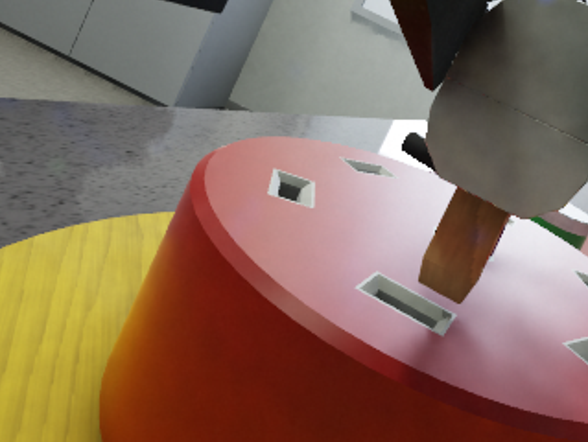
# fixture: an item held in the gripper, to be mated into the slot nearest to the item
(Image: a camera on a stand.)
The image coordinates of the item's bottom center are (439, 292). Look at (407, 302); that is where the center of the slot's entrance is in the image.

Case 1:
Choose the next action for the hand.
Swing the item's rear end 6° to the near side, pivoting on its bottom. Turn it 3° counterclockwise, as seen from its rear end. Move the item 3.6 mm left and 4.0 mm to the near side. Then guide it straight in.
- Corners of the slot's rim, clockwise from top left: (364, 289), (380, 276), (448, 314), (438, 329)
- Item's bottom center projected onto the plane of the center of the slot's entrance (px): (434, 301)
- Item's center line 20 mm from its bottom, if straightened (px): (496, 175)
